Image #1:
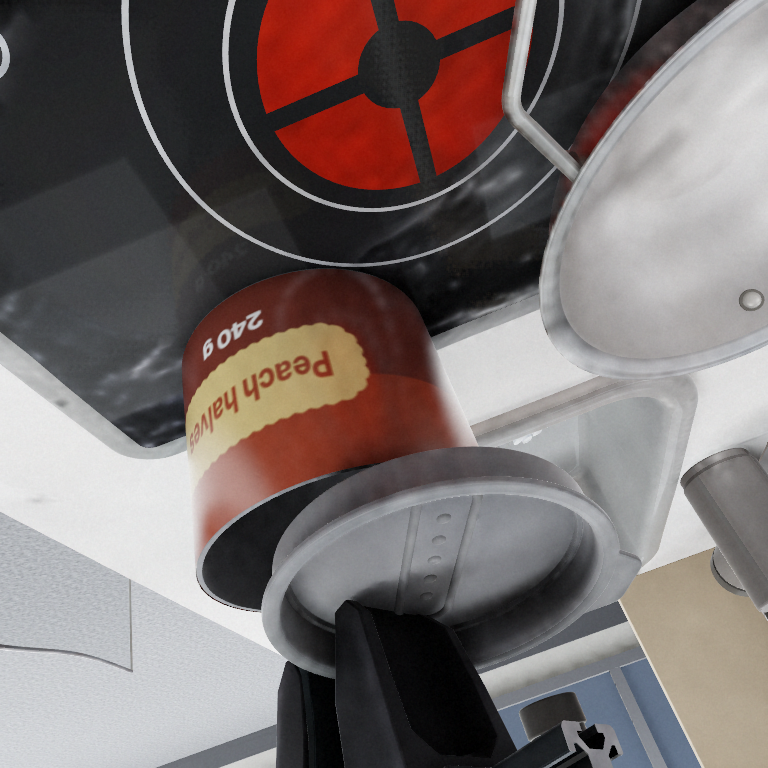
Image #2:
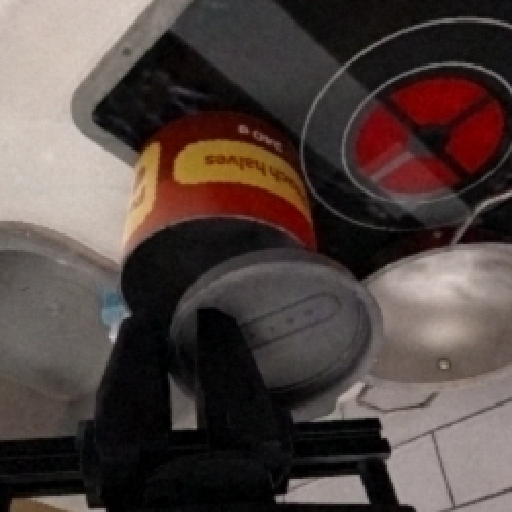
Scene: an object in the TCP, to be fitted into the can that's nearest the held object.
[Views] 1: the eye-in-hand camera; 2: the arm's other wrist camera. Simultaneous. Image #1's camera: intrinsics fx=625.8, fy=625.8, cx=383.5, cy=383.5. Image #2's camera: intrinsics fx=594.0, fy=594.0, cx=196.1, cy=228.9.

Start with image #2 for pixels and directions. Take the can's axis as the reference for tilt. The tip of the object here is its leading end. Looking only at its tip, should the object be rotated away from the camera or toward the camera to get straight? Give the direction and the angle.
Toward the camera, 9°

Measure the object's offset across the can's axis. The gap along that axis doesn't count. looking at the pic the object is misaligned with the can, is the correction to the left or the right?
to the left

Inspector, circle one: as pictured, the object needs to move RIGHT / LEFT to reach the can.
Left

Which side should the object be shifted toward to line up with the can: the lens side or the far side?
the lens side

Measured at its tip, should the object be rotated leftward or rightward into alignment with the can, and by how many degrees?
Rightward, 6°

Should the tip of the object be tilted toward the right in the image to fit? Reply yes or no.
yes

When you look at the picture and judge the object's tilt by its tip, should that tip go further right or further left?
The tip should go further right.
